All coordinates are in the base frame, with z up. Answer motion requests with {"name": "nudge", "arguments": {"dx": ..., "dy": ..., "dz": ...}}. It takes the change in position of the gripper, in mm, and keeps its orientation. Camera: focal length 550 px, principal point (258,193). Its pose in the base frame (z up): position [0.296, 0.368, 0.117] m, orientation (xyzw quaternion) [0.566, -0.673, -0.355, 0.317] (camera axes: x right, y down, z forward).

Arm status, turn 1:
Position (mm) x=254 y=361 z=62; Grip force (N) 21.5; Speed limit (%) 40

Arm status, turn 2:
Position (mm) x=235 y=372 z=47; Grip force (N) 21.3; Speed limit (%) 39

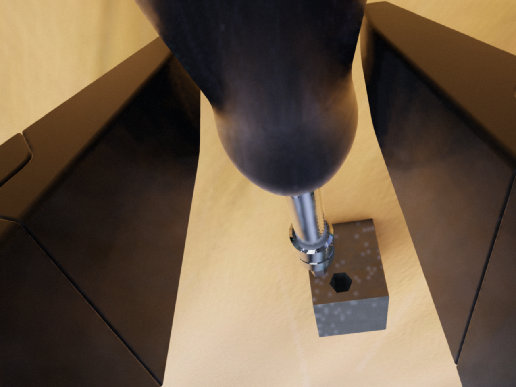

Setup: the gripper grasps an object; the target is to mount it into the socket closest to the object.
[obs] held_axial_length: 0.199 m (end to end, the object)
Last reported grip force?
21.3 N
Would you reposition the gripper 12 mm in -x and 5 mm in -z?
{"name": "nudge", "arguments": {"dx": -12, "dy": 0, "dz": -5}}
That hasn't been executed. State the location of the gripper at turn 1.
x=254 y=361 z=62
